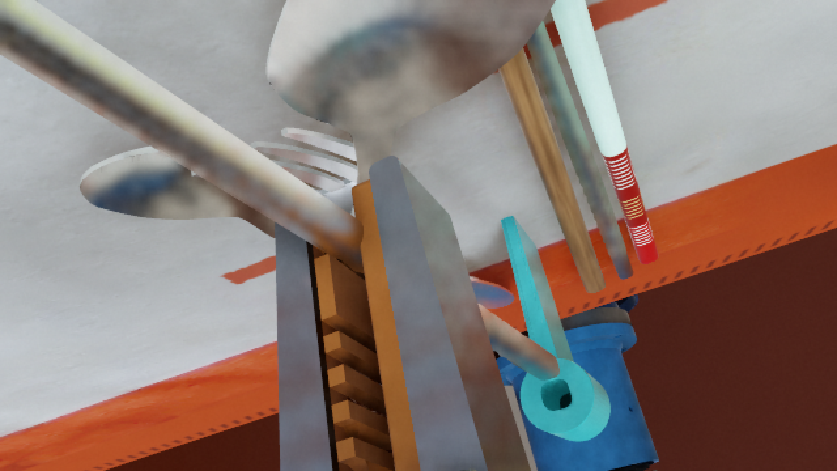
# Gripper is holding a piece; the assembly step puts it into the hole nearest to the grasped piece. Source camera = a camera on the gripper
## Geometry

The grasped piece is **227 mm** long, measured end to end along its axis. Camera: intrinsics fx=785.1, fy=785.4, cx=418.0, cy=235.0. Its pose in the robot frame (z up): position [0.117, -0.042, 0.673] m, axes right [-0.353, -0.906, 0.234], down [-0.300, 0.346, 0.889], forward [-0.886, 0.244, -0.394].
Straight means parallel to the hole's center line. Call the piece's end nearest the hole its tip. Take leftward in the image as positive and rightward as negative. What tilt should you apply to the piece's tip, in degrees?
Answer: 2°
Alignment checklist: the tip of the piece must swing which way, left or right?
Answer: left
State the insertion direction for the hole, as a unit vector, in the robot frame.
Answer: [-1.00, 0.00, 0.00]
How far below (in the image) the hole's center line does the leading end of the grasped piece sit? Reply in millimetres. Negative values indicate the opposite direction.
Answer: -3.1
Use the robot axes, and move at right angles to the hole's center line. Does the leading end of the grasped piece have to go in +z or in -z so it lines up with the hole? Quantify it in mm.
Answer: +z, 2.4 mm
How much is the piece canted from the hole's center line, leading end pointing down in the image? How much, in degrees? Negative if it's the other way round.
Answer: 1
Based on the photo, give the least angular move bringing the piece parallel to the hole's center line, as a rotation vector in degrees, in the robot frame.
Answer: [0, -1, -2]
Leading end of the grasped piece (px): (548, 368)
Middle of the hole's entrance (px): (556, 394)
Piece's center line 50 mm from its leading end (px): (472, 319)
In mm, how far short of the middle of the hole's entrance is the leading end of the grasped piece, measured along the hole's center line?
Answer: Can't tell exactly when looking along the axis: about 6 to 27 mm. A look from the side would help.
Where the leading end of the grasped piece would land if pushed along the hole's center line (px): (566, 381)
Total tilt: 3 deg
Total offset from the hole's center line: 4.1 mm
